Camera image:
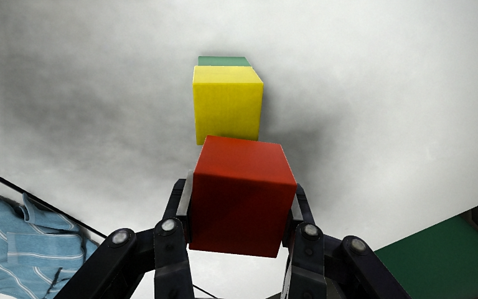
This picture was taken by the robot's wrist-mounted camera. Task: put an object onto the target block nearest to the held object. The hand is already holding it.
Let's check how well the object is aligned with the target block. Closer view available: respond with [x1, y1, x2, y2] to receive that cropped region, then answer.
[100, 30, 340, 270]
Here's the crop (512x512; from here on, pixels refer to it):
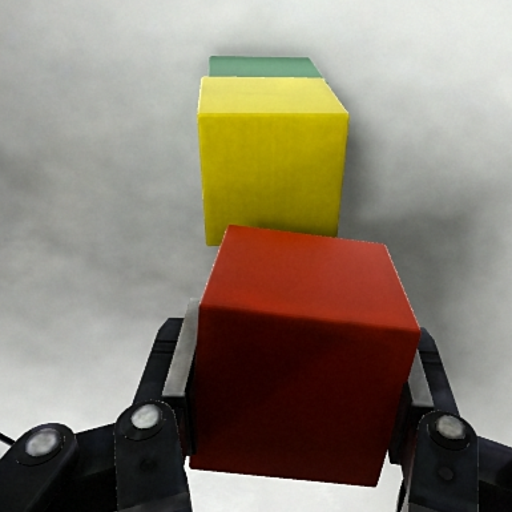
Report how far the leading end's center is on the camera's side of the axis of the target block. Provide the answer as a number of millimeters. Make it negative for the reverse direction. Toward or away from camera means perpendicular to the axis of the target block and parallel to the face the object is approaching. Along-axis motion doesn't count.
-28.6
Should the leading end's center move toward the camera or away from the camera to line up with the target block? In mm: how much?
28.6 mm toward
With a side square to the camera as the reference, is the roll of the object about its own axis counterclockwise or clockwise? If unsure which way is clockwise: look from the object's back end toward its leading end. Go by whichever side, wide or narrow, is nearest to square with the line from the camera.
clockwise
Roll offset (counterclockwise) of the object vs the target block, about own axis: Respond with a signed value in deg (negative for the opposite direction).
-6
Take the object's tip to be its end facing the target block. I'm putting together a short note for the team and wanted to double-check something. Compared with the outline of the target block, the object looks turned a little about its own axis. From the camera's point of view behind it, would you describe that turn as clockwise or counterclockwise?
Clockwise
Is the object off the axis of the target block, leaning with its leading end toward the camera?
no
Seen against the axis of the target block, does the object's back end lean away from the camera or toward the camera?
toward
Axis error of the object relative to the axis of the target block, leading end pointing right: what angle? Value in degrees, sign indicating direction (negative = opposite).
6
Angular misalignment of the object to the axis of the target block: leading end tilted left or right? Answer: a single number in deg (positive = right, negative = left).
6
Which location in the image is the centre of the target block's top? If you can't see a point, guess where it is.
x=274, y=184
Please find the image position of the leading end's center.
x=296, y=302
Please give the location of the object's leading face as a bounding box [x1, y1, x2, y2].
[216, 222, 386, 370]
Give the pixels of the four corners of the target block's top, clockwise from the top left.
x=196, y=113, x=351, y=113, x=337, y=243, x=205, y=247
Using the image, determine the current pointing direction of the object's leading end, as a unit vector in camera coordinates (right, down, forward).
[0.00, -0.42, 0.91]
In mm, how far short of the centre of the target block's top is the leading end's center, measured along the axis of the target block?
30.0 mm
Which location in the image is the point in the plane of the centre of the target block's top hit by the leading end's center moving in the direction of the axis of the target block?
x=286, y=252
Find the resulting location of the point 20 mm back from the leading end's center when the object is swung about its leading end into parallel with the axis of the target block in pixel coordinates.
x=305, y=344
